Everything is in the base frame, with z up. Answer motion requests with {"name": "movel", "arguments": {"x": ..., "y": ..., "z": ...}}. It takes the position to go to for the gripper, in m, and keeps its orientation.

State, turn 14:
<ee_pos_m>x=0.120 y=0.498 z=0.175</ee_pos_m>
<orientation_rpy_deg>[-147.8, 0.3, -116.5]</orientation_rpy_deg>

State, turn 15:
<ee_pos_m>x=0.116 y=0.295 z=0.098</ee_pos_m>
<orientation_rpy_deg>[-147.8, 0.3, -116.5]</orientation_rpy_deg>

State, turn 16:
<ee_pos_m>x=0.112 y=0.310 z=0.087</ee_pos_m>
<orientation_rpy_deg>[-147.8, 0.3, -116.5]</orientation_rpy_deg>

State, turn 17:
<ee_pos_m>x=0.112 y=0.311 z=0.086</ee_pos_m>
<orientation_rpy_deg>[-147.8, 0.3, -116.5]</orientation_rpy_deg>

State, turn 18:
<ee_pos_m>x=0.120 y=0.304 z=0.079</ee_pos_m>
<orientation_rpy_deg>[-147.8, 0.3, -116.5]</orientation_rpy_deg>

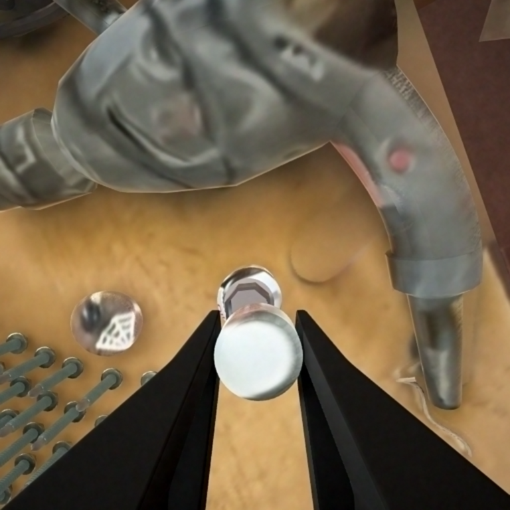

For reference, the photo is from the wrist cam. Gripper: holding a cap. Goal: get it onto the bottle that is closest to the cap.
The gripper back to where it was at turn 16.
{"name": "movel", "arguments": {"x": 0.112, "y": 0.310, "z": 0.087}}
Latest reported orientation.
[-147.8, 0.3, -116.5]
